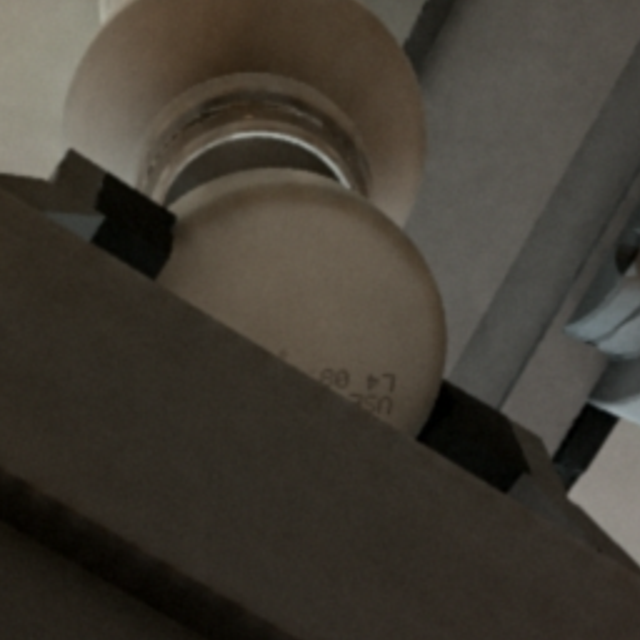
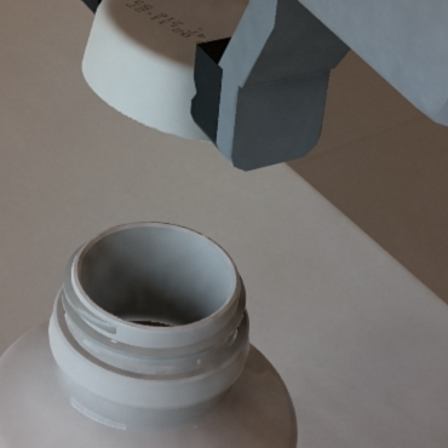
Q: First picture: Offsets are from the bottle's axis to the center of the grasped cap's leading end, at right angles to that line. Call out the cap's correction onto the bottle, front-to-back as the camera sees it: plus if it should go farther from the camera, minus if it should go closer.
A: +3.9 mm

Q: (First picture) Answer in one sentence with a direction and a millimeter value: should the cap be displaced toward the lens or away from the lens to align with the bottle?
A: It should be displaced 3.9 mm away from the lens.

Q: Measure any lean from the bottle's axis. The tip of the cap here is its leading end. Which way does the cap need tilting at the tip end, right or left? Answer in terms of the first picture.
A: Right

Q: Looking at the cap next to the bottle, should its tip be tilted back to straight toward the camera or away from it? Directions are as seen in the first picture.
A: Its tip should be tilted back toward the camera.

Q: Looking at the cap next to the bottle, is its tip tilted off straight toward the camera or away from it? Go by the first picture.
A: Its tip is tilted off away from the camera.

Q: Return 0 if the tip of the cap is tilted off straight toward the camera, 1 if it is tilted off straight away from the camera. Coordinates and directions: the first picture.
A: 1
